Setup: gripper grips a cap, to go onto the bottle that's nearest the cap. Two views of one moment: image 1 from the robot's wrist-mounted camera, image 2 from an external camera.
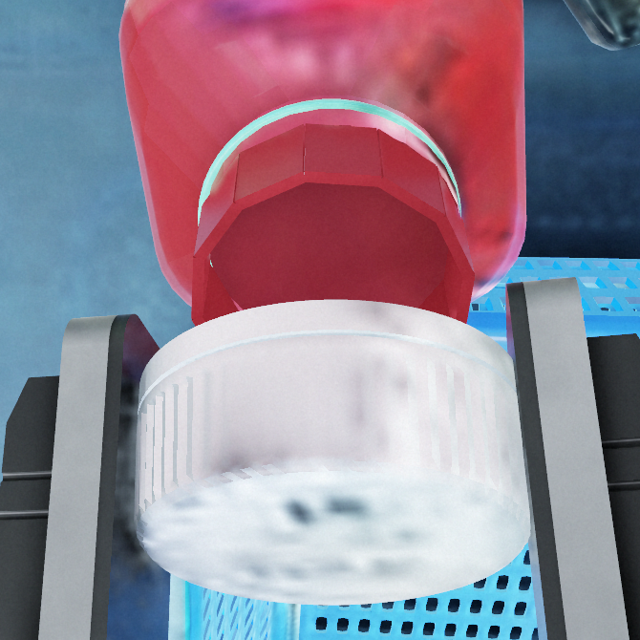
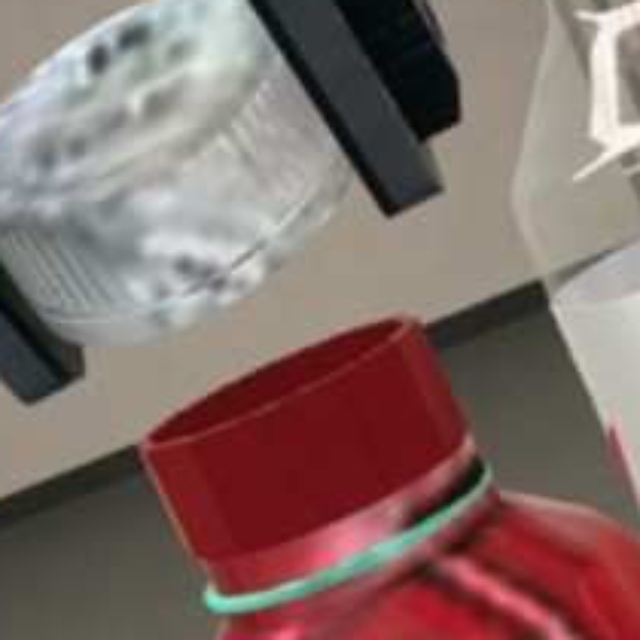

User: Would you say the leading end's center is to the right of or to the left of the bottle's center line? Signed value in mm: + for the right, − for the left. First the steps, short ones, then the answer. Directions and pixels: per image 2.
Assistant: Leading end at [193, 215], bottle at [275, 381]
Gap along the axis ≈ 20.2 mm
Pushed straight on, it lands at [272, 382]
Its miss has a component of 3.7 px to the left
Scale that way ≈ 9.06 px/mm
Offset = 3.7 / 9.06 = 0.4 mm
=> -0.4
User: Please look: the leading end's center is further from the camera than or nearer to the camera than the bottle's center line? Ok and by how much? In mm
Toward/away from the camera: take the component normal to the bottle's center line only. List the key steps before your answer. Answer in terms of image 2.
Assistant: Image 2: leading end at [193, 215], bottle at [275, 381]
Image 1: leading end at [327, 397], bottle at [330, 298]
Let g be the gap along the axis, d the offset away from image 2's camera, and s the offset to the right in image 2
s ≈ -0.4 mm
In image 2 it looks 20.0 mm out along the axis: 0.99 g + 0.13 d = 20.0
In image 1 it looks 10.5 mm out along the axis: 0.53 g - 0.8 d - 0.26 s = 10.5
Solving: g = 20.2 mm, d = 0.4 mm
=> Further, 0.4 mm
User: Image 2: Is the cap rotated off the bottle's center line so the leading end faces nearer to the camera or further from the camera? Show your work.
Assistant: If it were straight, the cap would be seen about 87° from end-on
It's seen about 62° from end-on
Its back end leans 87 - 62 = 25° nearer to the camera, so its leading end points further from the camera
=> Further
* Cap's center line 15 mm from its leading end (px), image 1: [330, 531]
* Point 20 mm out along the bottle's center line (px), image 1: [332, 398]
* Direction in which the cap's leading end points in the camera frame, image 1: [0.03, -0.85, 0.52]
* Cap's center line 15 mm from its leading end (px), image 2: [123, 110]
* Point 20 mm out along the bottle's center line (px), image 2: [198, 215]
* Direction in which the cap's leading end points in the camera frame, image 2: [0.46, 0.67, 0.59]
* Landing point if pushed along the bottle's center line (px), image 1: [325, 296]
